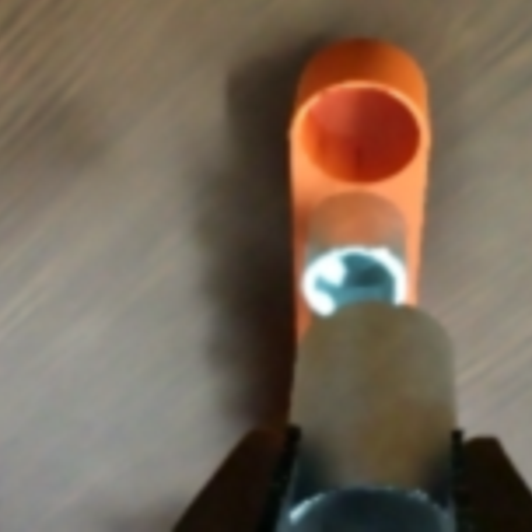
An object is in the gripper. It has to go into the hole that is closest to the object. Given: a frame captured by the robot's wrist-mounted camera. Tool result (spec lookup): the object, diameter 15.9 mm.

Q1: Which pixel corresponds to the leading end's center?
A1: (375, 353)
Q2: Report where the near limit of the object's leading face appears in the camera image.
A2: (379, 295)
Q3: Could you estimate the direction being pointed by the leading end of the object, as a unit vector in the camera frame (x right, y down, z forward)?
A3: [-0.01, -0.51, 0.86]
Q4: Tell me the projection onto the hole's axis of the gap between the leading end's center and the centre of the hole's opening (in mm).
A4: 39.8 mm
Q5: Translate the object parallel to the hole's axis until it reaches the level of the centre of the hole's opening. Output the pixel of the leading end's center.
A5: (382, 122)
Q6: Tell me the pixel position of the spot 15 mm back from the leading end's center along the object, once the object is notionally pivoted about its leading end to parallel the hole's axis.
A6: (371, 483)
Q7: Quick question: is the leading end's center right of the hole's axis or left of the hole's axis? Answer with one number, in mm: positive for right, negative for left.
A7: 3.0
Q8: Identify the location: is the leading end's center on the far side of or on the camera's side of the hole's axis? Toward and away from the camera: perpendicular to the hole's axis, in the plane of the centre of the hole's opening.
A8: Camera's side
